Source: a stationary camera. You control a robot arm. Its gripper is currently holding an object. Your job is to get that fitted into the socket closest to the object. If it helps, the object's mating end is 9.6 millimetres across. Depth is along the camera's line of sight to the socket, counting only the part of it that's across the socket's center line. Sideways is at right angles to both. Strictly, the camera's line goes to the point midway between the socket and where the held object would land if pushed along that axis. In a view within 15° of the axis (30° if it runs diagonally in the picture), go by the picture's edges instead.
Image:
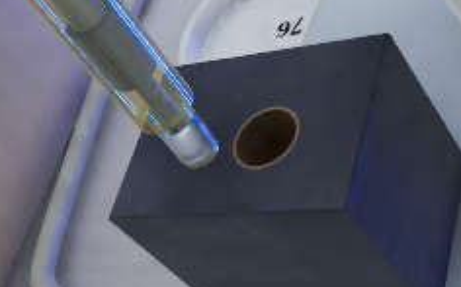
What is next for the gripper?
Swing the object's upper end 3° left, pivoting on its lower end. Move the object 9 mm right and 2 mm away from the camera. Then push it straight in.

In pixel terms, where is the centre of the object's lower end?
(201, 152)

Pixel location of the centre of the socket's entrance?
(265, 137)

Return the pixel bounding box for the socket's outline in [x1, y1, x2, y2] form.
[235, 109, 296, 166]

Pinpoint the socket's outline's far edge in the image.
(249, 121)

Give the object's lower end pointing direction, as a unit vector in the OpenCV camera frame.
[0.48, 0.57, 0.67]

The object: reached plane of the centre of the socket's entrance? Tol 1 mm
no

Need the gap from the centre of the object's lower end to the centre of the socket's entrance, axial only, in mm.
8

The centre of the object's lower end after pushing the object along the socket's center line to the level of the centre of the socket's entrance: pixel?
(229, 181)
